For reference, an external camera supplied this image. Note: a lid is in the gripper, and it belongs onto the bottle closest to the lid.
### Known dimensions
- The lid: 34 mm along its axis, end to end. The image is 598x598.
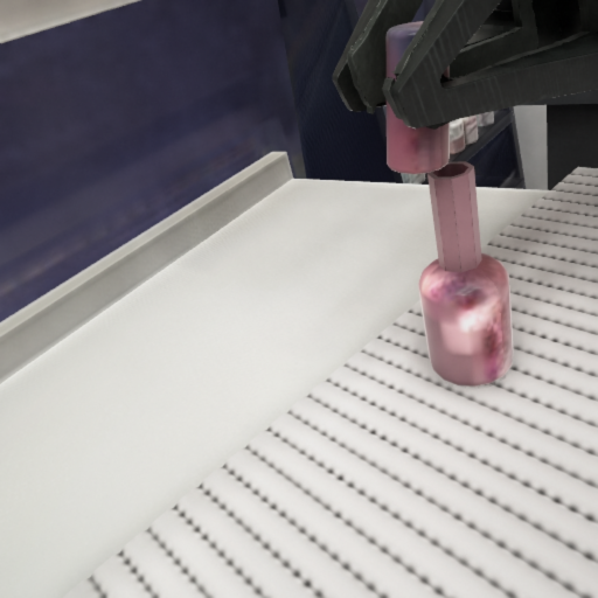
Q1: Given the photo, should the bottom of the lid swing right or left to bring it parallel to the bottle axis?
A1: Right
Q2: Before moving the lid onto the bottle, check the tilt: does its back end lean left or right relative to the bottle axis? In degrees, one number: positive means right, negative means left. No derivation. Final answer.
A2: 7
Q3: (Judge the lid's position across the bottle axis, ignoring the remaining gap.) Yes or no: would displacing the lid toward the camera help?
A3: No
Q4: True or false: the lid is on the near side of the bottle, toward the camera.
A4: True
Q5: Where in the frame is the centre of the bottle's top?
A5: [450, 170]
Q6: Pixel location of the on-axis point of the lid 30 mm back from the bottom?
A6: [417, 42]
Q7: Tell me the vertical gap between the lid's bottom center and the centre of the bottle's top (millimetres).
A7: 5.5 mm
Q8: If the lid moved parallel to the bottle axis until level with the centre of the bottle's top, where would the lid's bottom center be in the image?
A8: [420, 182]
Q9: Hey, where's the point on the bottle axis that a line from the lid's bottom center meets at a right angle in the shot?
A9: [448, 151]
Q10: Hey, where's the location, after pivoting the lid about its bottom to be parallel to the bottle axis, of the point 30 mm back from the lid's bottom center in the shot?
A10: [401, 45]
